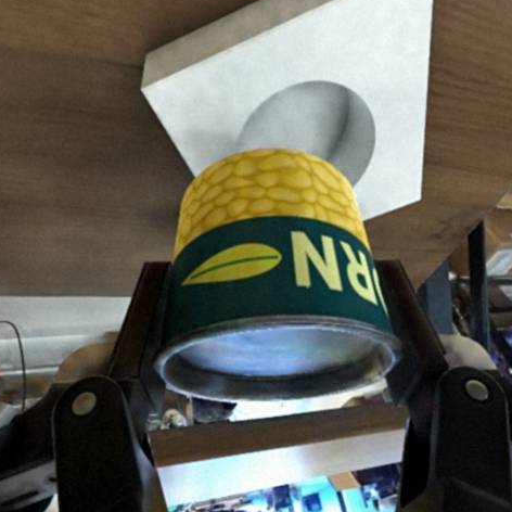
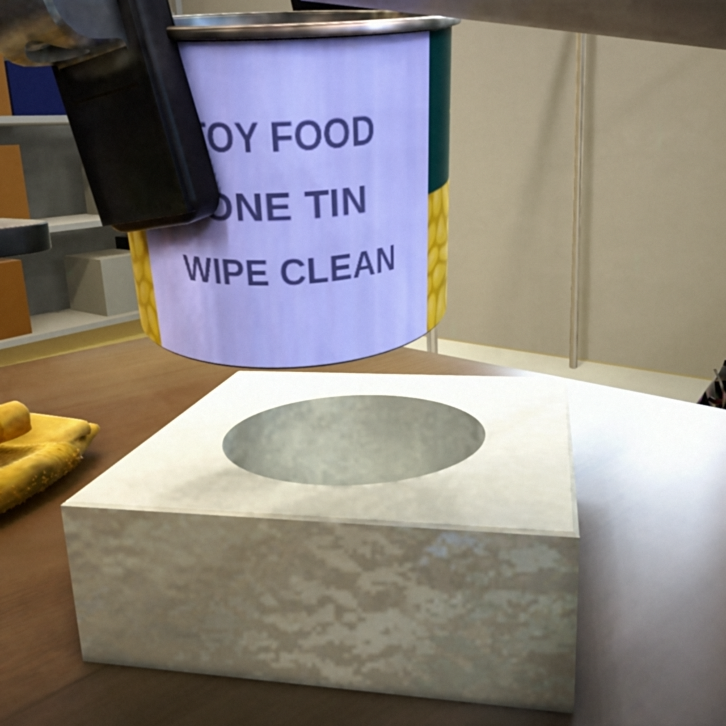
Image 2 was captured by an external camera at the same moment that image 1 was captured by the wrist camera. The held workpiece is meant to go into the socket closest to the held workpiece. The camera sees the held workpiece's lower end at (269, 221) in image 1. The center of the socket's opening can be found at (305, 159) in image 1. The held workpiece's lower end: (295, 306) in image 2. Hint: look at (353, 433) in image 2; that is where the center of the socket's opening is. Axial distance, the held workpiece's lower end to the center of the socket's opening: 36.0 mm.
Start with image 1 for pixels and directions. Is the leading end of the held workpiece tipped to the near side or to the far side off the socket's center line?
near side
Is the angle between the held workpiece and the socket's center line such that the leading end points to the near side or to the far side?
near side
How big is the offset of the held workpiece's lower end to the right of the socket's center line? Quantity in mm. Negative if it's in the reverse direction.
-22.3
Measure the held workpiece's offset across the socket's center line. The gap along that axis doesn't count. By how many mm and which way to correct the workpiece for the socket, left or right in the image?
22.3 mm right
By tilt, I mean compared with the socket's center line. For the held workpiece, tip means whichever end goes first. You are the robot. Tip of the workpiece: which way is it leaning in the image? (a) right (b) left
a
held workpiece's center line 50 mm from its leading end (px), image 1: (276, 353)
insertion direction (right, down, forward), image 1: [-0.19, -0.75, 0.63]
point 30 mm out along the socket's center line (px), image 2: (348, 313)
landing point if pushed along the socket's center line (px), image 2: (305, 466)
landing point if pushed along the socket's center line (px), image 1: (253, 167)
